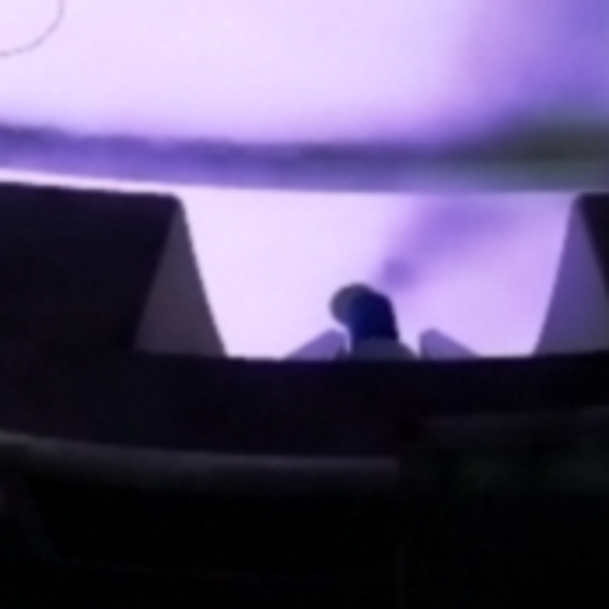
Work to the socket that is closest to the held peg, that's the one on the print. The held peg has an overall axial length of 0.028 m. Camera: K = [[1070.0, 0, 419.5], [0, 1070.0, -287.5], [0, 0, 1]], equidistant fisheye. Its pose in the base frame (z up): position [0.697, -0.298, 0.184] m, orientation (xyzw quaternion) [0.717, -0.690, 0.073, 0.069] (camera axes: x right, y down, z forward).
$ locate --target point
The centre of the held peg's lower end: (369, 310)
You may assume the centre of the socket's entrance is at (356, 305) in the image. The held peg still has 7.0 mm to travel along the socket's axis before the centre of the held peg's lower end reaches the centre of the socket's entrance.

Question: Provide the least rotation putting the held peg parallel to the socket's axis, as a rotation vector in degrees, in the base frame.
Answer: [5, -3, 0]
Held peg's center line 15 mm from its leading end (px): (377, 354)
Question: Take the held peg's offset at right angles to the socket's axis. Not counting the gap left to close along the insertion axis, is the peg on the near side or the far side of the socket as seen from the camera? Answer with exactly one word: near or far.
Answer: near
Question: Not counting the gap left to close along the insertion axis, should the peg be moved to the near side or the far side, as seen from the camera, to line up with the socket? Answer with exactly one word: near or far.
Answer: far
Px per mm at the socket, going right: 5.7
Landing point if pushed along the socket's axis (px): (362, 289)
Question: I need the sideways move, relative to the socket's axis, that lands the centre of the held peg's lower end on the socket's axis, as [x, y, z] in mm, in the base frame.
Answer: [-3.3, 1.1, 0.0]
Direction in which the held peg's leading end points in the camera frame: [-0.12, 0.05, 0.99]
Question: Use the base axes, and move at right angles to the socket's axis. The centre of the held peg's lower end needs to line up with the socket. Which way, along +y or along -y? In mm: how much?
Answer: +y, 1.1 mm
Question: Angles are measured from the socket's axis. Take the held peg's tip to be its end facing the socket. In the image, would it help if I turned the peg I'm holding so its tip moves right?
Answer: No
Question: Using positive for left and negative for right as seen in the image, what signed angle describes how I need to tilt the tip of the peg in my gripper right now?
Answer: 3.9°
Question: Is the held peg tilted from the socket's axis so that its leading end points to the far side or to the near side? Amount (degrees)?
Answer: Far side, 3.8 degrees
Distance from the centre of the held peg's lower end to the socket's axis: 3.5 mm
